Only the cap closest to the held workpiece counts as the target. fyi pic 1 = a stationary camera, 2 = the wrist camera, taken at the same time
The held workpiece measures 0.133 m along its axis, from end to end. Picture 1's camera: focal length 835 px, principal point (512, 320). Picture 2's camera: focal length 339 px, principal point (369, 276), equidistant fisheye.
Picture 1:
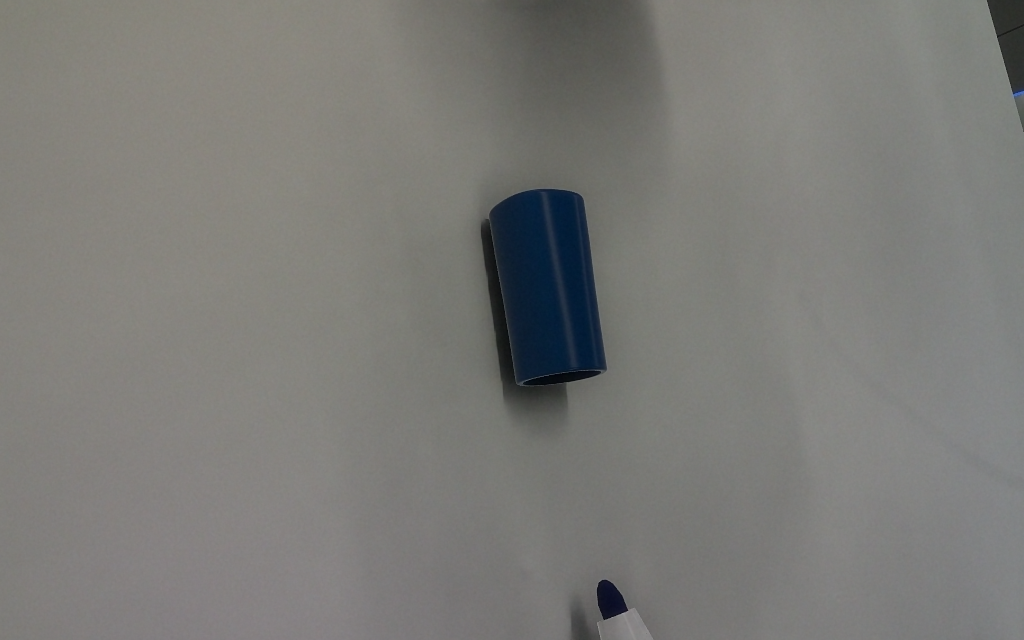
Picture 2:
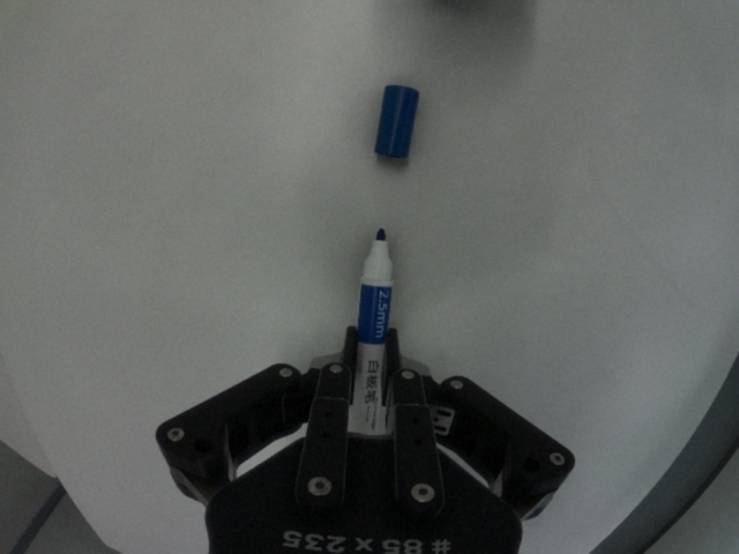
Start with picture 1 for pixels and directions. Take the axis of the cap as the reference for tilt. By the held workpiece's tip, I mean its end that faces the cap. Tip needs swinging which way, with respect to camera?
Toward the camera.
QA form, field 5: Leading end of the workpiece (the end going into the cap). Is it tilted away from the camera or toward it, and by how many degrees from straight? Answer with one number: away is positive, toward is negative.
7°
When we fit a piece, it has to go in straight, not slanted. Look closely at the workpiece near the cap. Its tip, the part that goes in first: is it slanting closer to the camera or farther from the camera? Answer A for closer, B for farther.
B
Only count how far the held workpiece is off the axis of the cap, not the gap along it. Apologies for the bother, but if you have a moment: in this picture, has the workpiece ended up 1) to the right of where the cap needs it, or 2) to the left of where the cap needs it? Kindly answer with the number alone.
1
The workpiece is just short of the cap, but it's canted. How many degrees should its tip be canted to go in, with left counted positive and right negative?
-13°
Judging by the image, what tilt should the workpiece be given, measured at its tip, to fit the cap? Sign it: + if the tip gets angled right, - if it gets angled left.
13°
